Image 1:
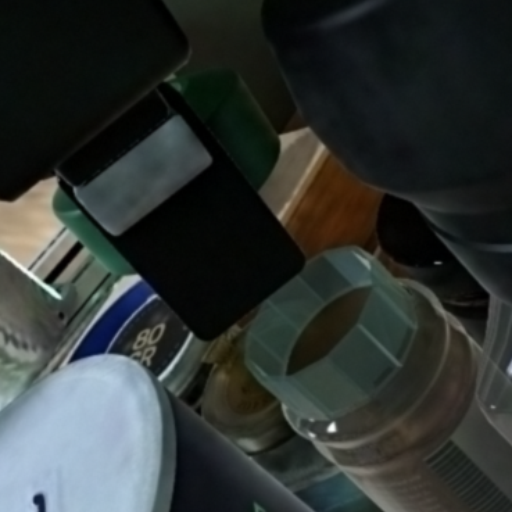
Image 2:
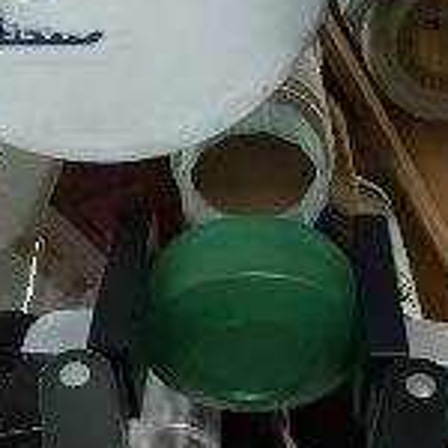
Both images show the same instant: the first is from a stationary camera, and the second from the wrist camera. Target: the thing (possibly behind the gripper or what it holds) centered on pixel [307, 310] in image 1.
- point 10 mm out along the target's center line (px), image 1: (276,280)
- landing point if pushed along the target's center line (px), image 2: (251,191)
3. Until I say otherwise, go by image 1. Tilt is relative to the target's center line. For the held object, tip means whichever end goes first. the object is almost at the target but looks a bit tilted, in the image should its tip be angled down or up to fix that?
its tip should be angled up.
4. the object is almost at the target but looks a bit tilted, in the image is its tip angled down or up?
its tip is angled down.
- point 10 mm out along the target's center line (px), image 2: (254,217)
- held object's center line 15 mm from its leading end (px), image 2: (253,350)
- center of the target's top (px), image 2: (253,192)
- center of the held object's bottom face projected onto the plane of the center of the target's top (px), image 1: (307,312)
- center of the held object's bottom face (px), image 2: (252,289)
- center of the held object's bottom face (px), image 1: (190,199)
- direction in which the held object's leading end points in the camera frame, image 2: [-0.05, -0.61, 0.79]
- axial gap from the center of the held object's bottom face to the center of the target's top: 35.0 mm
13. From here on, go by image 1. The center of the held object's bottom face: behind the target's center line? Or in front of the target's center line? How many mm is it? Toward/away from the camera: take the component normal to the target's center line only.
in front, 0.6 mm
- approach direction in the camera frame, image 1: [0.66, 0.65, 0.37]
